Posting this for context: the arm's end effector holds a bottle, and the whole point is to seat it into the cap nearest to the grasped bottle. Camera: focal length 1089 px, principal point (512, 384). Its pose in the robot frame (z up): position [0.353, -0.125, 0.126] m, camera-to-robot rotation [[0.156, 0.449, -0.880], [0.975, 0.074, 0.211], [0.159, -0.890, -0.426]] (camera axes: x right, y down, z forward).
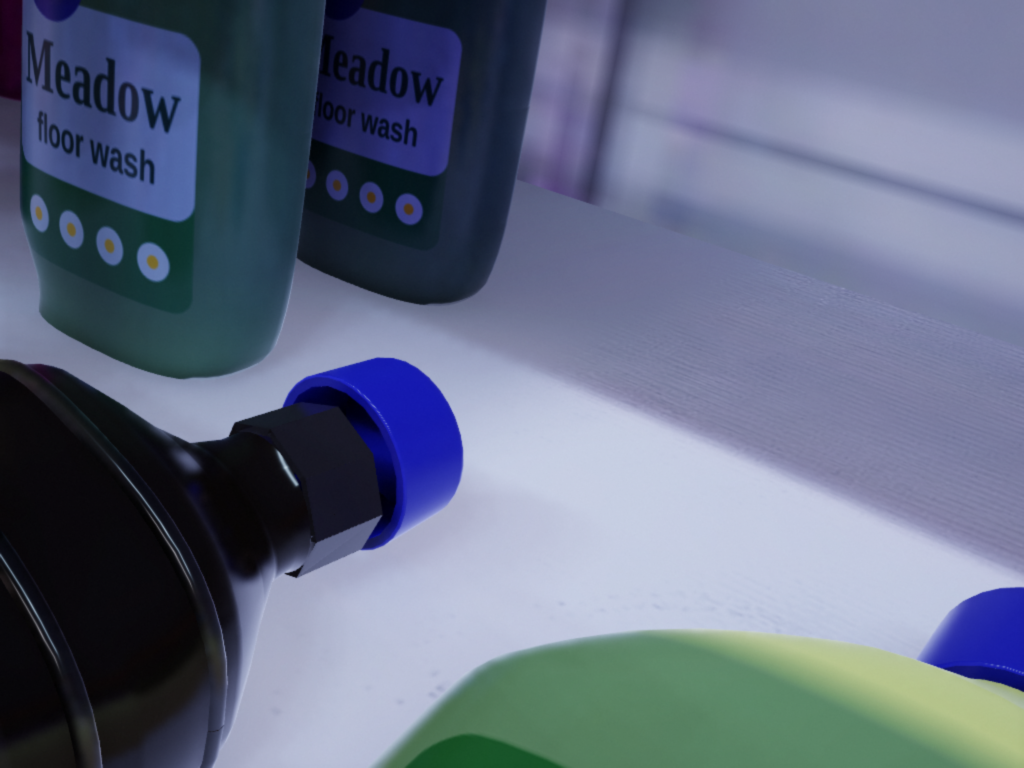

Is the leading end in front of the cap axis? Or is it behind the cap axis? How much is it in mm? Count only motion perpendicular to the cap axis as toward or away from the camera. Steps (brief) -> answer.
Leading end at (331, 475), cap at (338, 464)
Gap along the axis ≈ 3.8 mm
Pushed straight in, it lands at (348, 467)
Its miss has a component of 7.4 px toward the viewer
Scale that way ≈ 3.49 px/mm
Offset = 7.4 / 3.49 = 2.1 mm
=> 2.1 mm in front
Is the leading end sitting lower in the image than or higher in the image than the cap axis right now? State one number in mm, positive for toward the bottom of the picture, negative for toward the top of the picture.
1.3
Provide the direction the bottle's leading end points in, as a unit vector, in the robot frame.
[-0.60, 0.80, 0.03]
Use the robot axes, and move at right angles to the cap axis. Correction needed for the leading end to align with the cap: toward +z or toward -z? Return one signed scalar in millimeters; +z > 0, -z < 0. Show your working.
Move toward the bottom of the picture ≈ -1.3 mm, along [0.48, 0.45, -0.75]
Move away from the viewer ≈ 2.1 mm, along [-0.57, -0.48, -0.66]
z: -1.3 × -0.75 + 2.1 × -0.66 = -0.4 mm
=> -0.4
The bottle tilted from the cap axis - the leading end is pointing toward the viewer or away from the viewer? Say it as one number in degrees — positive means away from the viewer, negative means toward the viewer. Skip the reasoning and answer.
-3
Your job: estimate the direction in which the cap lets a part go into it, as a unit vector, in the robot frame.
[-0.66, 0.75, 0.03]
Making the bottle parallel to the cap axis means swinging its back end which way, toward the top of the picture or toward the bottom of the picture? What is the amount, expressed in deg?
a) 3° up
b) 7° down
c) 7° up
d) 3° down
d
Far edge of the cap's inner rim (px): (295, 483)
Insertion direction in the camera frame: [0.63, -0.27, 0.73]
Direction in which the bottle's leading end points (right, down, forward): [0.69, -0.24, 0.69]
